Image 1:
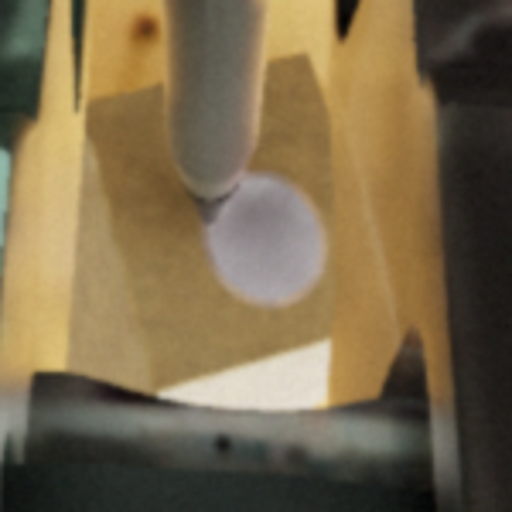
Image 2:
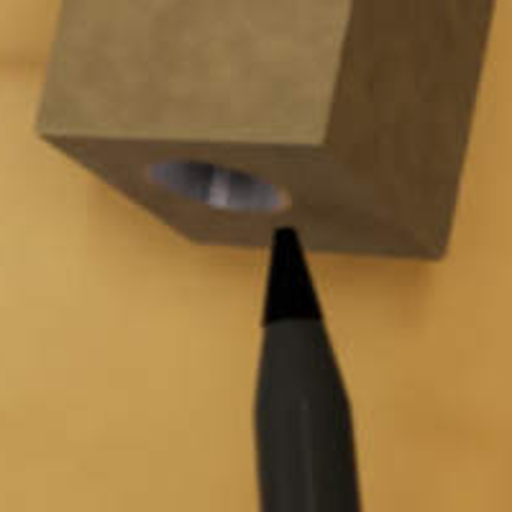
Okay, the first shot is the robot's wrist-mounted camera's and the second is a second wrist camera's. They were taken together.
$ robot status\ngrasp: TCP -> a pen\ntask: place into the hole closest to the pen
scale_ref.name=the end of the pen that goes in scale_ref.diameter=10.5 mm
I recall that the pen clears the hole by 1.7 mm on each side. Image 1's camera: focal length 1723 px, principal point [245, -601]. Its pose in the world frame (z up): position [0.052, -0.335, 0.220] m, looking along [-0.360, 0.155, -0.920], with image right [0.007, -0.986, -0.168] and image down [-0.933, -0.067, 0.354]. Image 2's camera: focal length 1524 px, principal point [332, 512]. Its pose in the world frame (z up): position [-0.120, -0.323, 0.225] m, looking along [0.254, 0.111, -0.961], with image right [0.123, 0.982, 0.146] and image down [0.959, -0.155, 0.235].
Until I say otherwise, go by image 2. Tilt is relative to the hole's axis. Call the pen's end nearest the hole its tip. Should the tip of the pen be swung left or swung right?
It should be swung right.
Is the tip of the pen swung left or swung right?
It's swung left.
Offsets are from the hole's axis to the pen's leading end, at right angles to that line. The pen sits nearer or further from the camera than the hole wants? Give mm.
Nearer, 1.0 mm.
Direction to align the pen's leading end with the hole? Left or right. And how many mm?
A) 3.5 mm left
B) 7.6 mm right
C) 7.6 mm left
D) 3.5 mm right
C
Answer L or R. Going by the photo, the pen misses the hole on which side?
R
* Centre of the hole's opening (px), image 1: [264, 237]
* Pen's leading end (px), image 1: [209, 215]
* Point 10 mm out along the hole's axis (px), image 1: [291, 203]
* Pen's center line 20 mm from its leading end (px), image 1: [212, 125]
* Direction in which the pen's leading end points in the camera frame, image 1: [-0.03, 0.78, 0.62]
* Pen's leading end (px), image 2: [284, 229]
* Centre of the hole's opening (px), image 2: [216, 186]
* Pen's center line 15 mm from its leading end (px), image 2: [297, 376]
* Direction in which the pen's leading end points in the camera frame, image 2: [-0.09, -1.00, 0.04]
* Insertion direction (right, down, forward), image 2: [0.19, -0.98, 0.10]
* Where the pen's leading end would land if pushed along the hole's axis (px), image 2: [290, 200]
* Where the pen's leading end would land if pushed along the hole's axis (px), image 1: [202, 226]
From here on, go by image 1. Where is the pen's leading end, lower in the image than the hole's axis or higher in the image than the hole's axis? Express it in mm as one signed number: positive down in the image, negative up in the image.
-0.4
